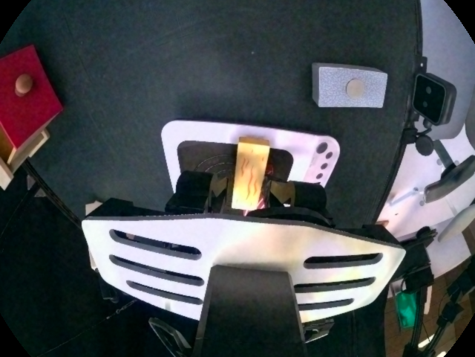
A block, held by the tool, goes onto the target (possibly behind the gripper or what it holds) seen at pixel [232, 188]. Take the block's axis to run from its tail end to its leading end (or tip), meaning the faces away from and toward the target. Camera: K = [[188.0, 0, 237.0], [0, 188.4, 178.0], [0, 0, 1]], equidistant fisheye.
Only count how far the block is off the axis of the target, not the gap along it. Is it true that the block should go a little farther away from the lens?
Yes

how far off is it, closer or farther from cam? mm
closer, 33.9 mm

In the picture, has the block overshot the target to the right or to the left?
It has overshot to the right.

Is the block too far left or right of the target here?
right

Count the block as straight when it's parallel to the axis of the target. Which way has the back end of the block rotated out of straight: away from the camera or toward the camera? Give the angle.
Toward the camera, 4.7°

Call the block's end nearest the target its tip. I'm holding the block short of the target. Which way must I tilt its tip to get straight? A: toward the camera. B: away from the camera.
A
